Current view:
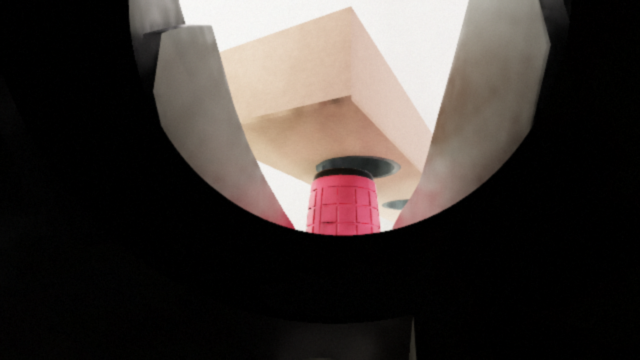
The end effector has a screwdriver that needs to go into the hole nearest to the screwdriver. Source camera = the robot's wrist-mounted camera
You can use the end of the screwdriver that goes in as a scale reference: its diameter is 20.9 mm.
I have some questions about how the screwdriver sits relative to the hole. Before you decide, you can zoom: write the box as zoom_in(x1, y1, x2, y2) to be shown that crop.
zoom_in(230, 80, 410, 260)
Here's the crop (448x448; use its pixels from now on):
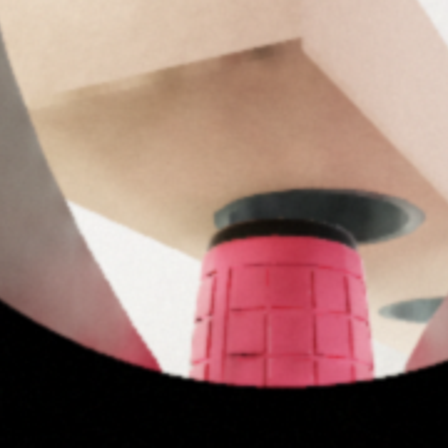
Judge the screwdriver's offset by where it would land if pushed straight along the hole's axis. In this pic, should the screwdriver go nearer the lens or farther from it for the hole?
Farther
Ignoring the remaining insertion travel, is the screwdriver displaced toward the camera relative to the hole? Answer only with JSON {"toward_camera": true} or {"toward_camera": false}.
{"toward_camera": true}
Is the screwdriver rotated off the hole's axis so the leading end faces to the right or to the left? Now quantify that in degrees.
0°
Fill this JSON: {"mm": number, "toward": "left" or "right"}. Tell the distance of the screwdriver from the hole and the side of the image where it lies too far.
{"mm": 4.4, "toward": "left"}
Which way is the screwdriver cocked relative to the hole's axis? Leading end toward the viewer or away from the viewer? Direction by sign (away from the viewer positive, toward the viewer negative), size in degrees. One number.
1
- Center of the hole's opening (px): (317, 221)
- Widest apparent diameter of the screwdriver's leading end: 143 px
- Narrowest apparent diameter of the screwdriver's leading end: 43 px
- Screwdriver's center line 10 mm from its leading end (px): (281, 311)
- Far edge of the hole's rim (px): (316, 245)
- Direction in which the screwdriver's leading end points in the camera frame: [0.02, -0.96, 0.28]
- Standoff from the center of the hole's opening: 2.1 mm
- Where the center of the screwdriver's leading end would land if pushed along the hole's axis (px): (282, 214)
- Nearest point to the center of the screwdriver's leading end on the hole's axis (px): (317, 237)
